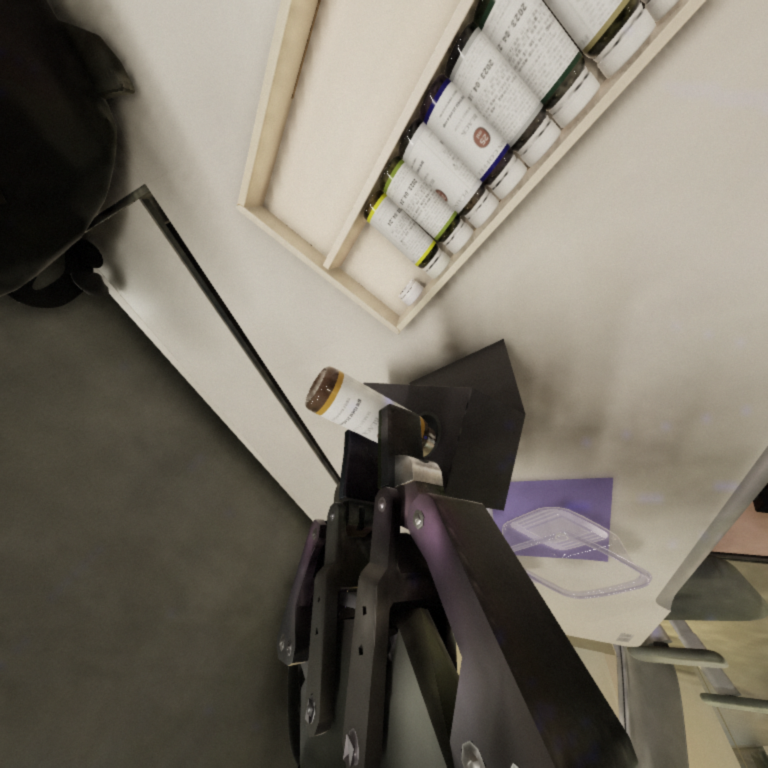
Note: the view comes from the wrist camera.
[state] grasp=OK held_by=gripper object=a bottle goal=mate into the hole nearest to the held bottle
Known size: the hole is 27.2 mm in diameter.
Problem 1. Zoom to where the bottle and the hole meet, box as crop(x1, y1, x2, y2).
crop(240, 300, 510, 570)
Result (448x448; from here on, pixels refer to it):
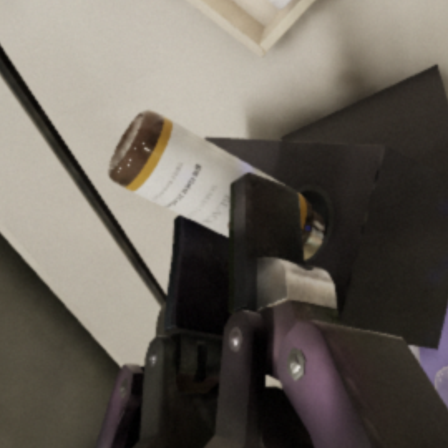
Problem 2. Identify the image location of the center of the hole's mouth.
(304, 222)
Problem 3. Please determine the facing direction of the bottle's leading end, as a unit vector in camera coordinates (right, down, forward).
[0.79, 0.47, 0.39]
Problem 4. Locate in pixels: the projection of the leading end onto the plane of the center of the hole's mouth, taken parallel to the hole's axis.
(329, 243)
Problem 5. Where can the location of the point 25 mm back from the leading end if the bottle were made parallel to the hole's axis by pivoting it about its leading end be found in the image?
(250, 219)
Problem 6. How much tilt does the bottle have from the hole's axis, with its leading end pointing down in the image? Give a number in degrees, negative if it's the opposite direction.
9
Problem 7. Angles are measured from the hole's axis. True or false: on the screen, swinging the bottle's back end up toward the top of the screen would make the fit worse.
True
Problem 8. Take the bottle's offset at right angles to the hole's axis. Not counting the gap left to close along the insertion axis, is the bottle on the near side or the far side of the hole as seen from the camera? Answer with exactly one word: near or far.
near
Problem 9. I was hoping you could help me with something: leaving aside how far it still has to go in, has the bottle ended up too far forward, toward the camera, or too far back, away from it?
forward
